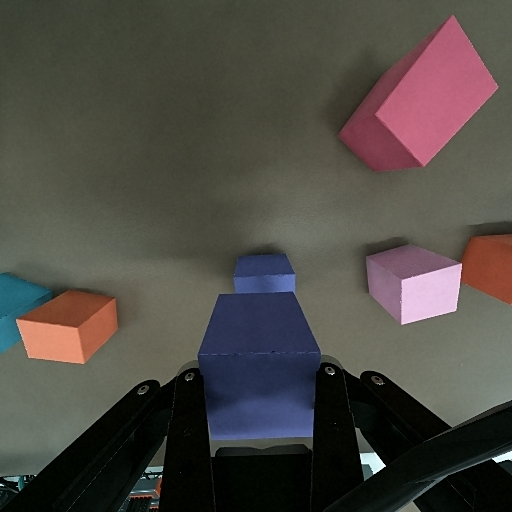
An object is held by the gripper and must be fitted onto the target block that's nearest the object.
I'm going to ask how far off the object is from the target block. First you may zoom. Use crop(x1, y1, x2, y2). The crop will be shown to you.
crop(180, 250, 420, 490)
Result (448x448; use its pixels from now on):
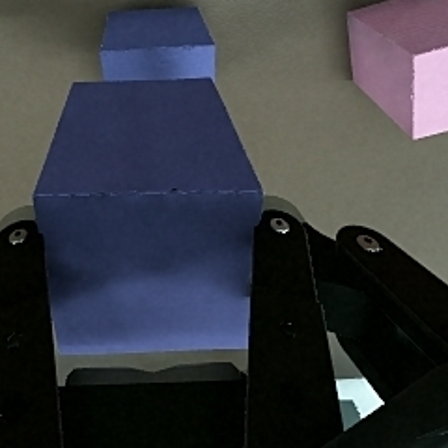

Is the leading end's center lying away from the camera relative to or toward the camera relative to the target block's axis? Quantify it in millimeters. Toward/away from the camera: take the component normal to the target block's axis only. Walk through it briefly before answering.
Leading end at (144, 136), target block at (160, 96)
Gap along the axis ≈ 34.2 mm
Pushed straight on, it lands at (142, 91)
Its miss has a component of 6.4 px toward the camera
Scale that way ≈ 1.48 px/mm
Offset = 6.4 / 1.48 = 4.3 mm
=> toward, 4.3 mm

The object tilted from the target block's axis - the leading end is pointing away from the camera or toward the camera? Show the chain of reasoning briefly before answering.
Leading end at (144, 136)
50 mm back along its center line: (149, 241)
If it were straight, that would be at (150, 255)
The difference has a component of 12.6 px toward the camera
At about 2.11 px/mm, that's 12.6 / 2.11 = 6.0 mm
Its tail end leans asin(6.0 / 50) = 7° that way, so its leading end points away from the camera
=> away

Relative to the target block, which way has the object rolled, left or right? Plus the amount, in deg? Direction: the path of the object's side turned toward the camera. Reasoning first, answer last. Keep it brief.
Across its leading end, its midline runs from (78, 140) to (210, 133)
Matched to the target block, that would run from (78, 141) to (210, 132)
So it's rolled about 1° right
=> right, 1°

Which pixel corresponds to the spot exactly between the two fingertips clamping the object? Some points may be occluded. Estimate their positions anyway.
(147, 169)

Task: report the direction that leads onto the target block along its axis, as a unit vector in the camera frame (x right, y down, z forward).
[-0.02, -0.37, 0.93]

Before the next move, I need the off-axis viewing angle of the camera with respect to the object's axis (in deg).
37°

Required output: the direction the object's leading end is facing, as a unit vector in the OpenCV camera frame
[-0.02, -0.26, 0.97]

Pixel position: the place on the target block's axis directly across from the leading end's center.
(166, 142)
